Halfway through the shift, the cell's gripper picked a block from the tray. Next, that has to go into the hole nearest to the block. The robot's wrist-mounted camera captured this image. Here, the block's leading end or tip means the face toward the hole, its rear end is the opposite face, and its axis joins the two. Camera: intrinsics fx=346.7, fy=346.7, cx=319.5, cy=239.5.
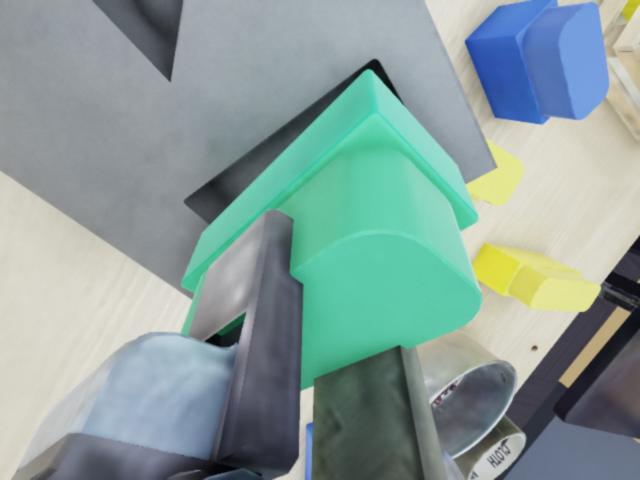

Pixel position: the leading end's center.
[315, 204]
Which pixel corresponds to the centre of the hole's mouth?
[306, 186]
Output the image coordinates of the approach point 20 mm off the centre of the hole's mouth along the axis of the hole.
[303, 229]
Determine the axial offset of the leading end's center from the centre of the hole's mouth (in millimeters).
13
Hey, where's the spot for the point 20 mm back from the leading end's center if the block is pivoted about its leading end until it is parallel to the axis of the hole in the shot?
[314, 258]
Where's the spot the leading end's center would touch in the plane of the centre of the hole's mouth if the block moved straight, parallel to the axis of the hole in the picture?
[316, 179]
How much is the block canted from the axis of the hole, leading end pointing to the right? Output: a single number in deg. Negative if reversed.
2
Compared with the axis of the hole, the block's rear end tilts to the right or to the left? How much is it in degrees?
2 degrees left
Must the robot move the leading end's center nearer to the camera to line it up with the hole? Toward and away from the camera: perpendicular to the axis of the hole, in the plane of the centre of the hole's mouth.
no
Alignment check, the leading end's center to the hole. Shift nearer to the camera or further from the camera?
further
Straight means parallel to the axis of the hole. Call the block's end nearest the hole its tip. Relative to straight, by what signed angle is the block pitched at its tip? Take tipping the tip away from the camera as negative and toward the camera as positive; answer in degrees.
+5°
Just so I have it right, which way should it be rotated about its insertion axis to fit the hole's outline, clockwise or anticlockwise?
Clockwise
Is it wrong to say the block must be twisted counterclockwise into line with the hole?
Yes
